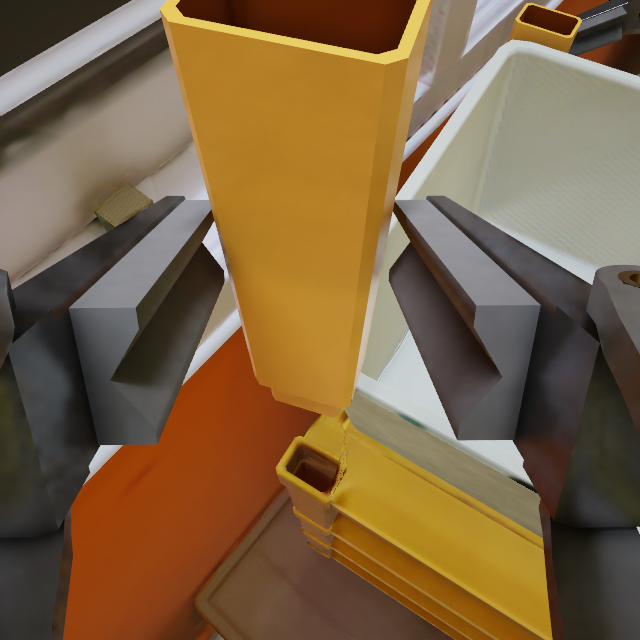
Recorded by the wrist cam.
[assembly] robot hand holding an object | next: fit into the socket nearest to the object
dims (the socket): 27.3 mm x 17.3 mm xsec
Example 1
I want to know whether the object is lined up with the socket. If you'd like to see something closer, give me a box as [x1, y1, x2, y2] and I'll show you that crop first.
[170, 180, 540, 550]
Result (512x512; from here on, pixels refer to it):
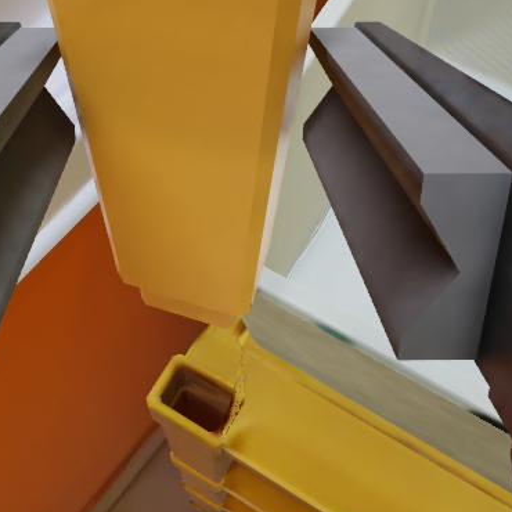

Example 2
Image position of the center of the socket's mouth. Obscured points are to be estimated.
[195, 399]

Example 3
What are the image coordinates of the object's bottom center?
[194, 289]

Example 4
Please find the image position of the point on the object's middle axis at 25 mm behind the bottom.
[193, 250]

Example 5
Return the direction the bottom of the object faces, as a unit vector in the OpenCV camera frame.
[-0.01, 0.50, 0.87]

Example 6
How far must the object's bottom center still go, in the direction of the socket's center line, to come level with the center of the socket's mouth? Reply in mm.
Unclear from nearly end-on: roughly 108 to 140 mm. A look from the side would help.

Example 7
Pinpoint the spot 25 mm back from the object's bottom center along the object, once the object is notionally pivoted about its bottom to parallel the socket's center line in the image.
[191, 253]

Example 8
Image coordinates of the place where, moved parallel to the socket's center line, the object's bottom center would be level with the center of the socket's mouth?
[203, 390]

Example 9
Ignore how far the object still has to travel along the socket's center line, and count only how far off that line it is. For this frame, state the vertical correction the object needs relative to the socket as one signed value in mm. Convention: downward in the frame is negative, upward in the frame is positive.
-3.7 mm

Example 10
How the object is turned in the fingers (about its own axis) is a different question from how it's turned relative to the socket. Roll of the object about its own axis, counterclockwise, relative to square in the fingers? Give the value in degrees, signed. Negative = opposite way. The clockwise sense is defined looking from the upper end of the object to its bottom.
-19

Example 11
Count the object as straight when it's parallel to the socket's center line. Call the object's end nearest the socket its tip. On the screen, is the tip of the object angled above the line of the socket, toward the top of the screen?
No

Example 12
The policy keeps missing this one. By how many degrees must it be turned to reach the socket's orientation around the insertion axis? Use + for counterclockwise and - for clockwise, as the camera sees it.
-14°

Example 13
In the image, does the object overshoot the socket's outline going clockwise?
No.

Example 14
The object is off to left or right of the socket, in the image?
Right

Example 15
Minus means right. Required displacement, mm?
3.1 mm

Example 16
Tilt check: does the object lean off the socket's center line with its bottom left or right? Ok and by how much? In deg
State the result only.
1° left

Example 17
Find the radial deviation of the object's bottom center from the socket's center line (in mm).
4.9
